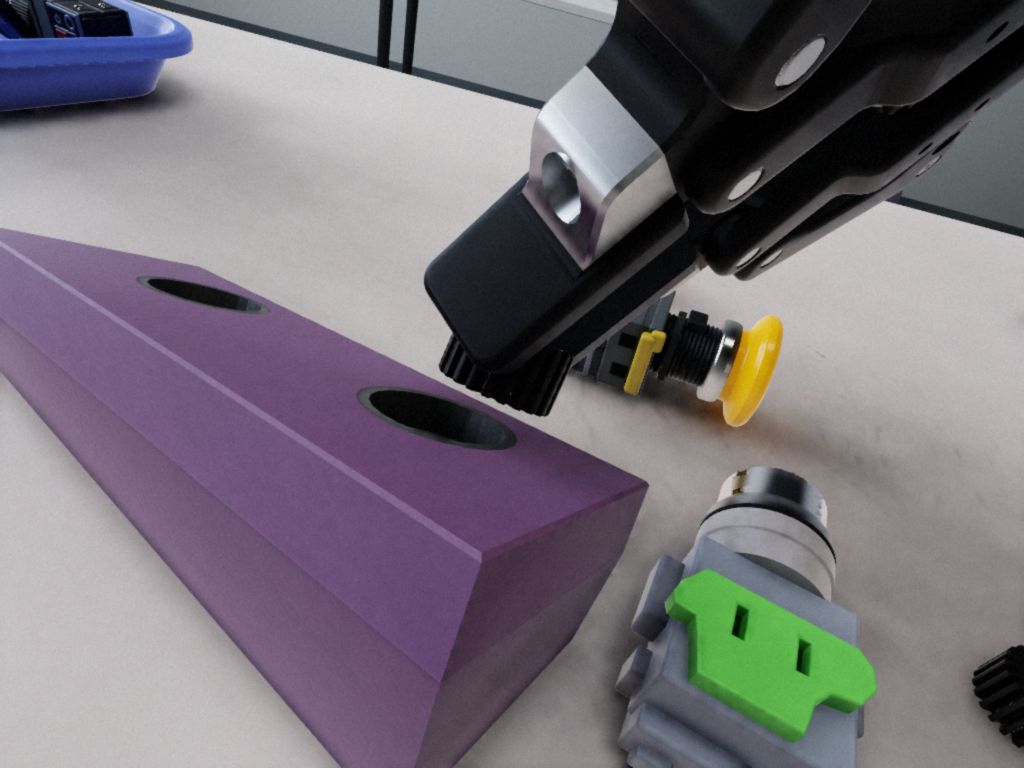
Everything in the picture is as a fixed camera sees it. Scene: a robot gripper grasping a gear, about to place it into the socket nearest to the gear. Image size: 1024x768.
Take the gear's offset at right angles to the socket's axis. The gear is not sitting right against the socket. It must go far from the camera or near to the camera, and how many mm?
Near to the camera, by 3 mm.
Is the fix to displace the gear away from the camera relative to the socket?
No
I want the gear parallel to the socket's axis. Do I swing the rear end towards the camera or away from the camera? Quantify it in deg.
Towards, 4 degrees
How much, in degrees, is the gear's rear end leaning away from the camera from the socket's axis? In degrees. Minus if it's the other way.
4
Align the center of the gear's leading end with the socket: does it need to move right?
No
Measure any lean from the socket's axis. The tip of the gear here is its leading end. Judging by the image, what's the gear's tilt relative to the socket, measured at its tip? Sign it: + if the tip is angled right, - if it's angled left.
-6°
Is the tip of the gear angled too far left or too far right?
Too far left
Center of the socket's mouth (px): (438, 415)
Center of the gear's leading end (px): (493, 391)
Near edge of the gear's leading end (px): (493, 401)
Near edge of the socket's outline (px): (429, 434)
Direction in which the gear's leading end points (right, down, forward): [-0.40, 0.91, 0.10]
